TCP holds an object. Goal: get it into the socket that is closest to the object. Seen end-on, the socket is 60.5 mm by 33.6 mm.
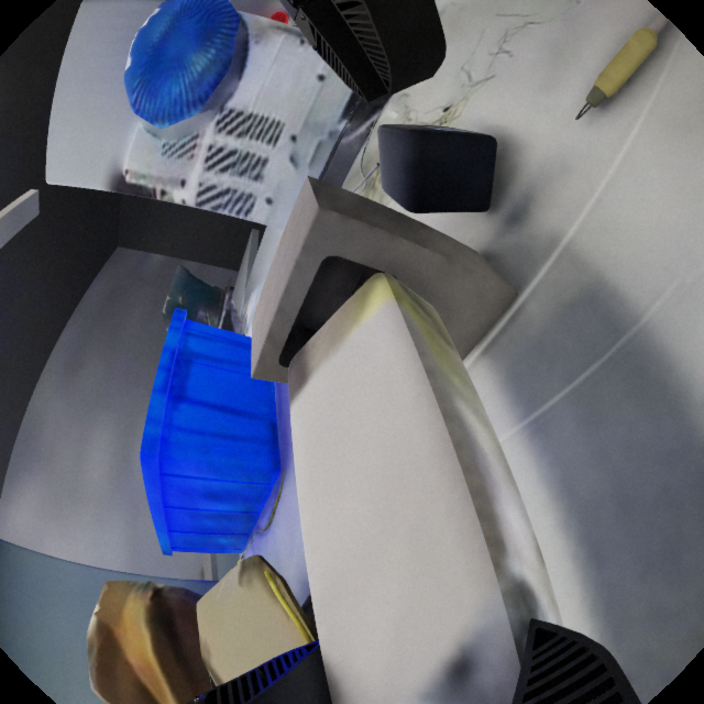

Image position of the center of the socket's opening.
(334, 324)
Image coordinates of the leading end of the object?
(357, 332)
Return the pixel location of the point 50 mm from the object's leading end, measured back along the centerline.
(387, 448)
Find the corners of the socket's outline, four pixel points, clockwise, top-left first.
(325, 252), (402, 278), (340, 376), (275, 365)
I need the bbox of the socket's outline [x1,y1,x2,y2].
[275, 252, 402, 376]
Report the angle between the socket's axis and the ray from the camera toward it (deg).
42°
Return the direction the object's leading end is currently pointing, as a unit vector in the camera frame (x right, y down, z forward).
[-0.17, -0.74, 0.65]
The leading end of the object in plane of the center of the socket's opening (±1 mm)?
No
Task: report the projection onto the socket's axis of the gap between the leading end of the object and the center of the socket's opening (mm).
10 mm
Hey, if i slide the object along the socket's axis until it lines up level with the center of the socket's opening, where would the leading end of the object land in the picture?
(351, 315)
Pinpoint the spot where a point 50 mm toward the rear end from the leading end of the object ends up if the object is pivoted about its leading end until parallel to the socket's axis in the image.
(393, 444)
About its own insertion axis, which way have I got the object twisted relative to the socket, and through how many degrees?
Clockwise, through 15 degrees.
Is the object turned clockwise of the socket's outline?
Yes.
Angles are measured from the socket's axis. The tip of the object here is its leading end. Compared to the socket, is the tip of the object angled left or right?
Right.
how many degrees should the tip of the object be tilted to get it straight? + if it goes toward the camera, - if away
-2°
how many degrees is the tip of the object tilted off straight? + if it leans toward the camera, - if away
+2°
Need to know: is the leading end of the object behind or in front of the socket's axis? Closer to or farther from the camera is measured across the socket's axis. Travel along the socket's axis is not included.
In front
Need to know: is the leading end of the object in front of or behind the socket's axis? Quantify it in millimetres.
In front, 2 mm
